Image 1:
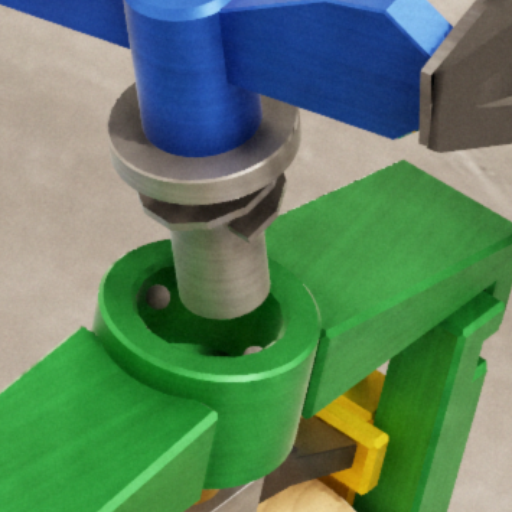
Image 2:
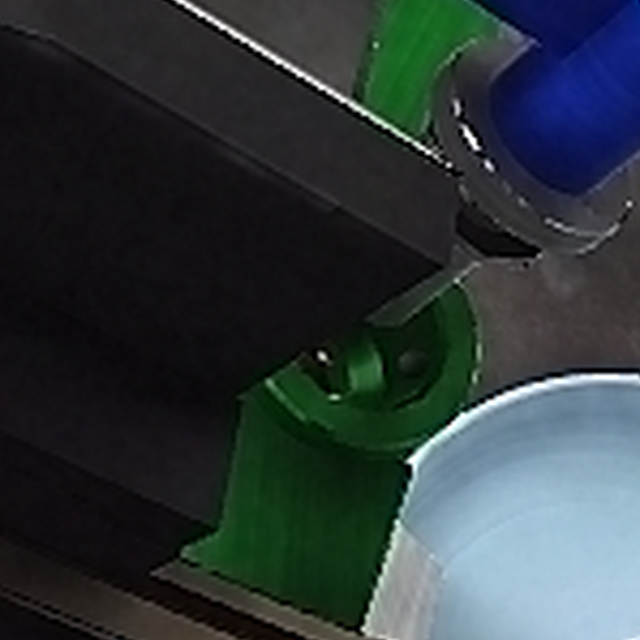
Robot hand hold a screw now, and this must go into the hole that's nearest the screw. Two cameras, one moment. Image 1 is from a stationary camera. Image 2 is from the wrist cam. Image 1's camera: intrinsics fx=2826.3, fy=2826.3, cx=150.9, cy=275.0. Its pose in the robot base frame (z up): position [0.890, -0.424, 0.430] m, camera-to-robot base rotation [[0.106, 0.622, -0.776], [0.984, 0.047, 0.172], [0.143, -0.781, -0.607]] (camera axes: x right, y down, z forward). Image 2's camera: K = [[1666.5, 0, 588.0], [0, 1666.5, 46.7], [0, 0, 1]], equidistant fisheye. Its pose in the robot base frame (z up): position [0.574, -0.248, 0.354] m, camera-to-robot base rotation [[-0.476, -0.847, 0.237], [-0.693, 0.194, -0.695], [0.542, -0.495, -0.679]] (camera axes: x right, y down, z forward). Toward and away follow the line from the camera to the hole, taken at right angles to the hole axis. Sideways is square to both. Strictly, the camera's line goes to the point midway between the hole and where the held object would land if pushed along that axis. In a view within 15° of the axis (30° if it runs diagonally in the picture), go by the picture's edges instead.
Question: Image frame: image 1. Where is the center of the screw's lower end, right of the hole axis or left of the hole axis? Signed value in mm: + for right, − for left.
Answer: +1.6

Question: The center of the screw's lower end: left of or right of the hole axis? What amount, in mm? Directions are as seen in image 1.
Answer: Right, 1.6 mm

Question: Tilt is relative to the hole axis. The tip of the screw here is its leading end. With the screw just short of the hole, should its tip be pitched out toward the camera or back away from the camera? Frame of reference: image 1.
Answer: Out toward the camera

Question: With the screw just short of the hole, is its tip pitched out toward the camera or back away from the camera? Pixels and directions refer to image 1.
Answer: Back away from the camera

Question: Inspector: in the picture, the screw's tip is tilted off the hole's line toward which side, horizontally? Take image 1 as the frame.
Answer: Right

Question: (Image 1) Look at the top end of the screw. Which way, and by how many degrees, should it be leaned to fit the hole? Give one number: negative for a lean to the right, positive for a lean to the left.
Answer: -13.8°

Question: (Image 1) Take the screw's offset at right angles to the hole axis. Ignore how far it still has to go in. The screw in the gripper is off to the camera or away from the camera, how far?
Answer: To the camera, 2.7 mm.

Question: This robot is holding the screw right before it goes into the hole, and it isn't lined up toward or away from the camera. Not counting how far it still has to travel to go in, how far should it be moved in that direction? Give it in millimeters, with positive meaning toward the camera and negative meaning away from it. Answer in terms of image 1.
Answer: -2.7 mm

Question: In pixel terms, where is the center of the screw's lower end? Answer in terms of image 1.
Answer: (225, 295)

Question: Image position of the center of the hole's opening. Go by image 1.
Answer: (210, 305)

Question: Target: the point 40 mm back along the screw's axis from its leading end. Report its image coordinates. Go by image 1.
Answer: (194, 56)

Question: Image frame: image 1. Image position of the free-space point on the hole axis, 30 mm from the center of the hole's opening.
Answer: (248, 120)

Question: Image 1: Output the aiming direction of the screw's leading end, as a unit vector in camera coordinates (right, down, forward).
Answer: [0.11, 0.73, 0.68]

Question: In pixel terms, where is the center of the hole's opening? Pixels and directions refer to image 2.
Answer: (364, 321)

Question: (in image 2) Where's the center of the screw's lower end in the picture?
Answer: (361, 285)

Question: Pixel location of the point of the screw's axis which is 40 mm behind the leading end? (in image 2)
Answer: (610, 78)

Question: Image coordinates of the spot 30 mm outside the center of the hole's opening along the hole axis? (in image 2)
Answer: (499, 207)

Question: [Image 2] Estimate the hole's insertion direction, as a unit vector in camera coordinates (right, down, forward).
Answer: [-0.54, 0.50, 0.68]

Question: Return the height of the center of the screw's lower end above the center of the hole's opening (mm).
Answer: 4.1 mm

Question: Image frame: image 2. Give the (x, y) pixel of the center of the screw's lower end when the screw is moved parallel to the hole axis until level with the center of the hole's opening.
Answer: (345, 299)

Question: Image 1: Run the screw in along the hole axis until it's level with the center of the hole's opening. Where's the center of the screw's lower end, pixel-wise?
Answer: (220, 319)

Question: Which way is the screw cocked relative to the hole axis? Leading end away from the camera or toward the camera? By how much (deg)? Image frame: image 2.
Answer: Toward, 15.5°

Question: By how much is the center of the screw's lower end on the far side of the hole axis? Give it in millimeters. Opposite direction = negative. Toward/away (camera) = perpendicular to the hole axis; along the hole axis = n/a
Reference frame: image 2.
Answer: 0.0
